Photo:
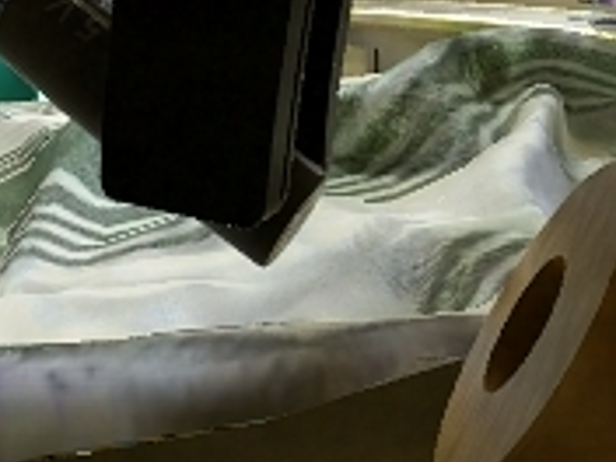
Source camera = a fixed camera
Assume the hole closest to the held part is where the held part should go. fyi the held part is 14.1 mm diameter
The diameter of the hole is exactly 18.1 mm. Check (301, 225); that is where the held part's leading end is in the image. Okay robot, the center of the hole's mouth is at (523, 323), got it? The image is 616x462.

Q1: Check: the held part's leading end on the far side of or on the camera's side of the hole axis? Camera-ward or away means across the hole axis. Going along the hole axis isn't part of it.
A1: Far side

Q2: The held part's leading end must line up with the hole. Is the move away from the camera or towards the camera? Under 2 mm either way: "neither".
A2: Towards

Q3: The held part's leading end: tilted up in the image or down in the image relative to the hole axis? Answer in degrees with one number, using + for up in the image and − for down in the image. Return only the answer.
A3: -6

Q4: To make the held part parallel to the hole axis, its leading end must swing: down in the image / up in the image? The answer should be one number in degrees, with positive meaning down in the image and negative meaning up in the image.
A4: -6

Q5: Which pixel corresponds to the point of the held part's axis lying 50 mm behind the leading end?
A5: (27, 14)

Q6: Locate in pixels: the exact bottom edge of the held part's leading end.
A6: (268, 273)

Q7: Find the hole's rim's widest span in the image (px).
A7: 156 px

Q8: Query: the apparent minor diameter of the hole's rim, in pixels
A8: 37 px

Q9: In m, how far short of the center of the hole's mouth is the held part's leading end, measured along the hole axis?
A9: 0.028 m

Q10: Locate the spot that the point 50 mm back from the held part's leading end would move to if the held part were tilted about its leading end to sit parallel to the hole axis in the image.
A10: (11, 46)

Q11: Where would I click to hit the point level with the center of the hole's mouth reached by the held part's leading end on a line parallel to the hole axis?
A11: (501, 337)
